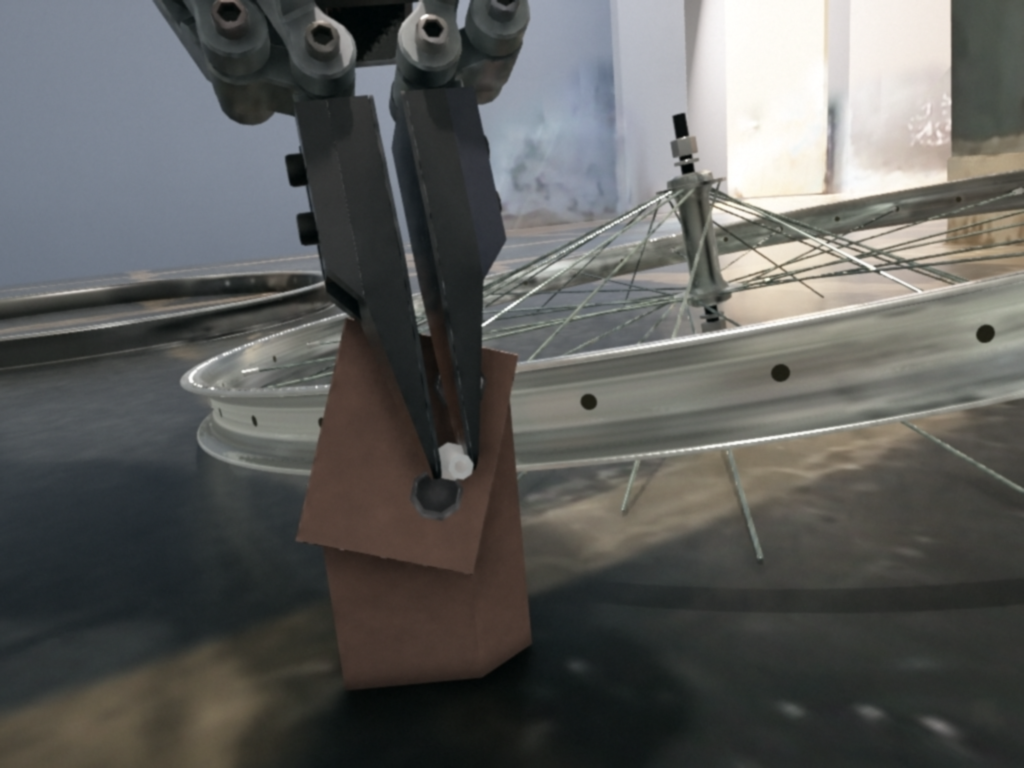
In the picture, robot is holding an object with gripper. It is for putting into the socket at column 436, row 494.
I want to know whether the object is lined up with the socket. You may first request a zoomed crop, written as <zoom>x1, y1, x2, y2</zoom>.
<zoom>380, 380, 610, 610</zoom>
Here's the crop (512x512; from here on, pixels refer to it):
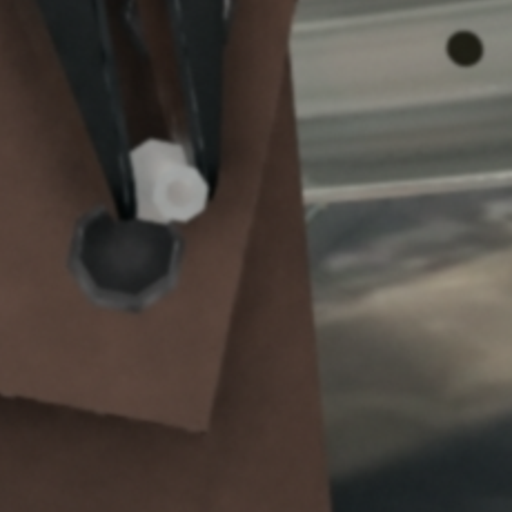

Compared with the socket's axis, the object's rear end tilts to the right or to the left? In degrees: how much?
7° right

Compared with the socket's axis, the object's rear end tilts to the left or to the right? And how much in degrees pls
7° right

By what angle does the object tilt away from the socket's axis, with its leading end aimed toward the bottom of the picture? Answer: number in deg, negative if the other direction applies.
-1

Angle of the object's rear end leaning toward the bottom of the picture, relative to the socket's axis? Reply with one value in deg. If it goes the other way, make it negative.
1

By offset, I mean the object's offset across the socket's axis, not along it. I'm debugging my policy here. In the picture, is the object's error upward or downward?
Upward

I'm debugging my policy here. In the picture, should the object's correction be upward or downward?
Downward

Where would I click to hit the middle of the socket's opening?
(126, 253)

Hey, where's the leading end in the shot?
(154, 179)

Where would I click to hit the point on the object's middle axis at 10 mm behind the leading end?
(175, 190)

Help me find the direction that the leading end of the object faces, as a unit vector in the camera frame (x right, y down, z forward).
[-0.22, 0.03, 0.98]

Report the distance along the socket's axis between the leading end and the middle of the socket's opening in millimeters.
Unclear from nearly end-on: about 10 to 26 mm. A side view would help.

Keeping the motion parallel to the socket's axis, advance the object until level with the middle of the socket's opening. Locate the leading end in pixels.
(152, 165)

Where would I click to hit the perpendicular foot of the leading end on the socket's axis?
(124, 283)

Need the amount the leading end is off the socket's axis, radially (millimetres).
7.9
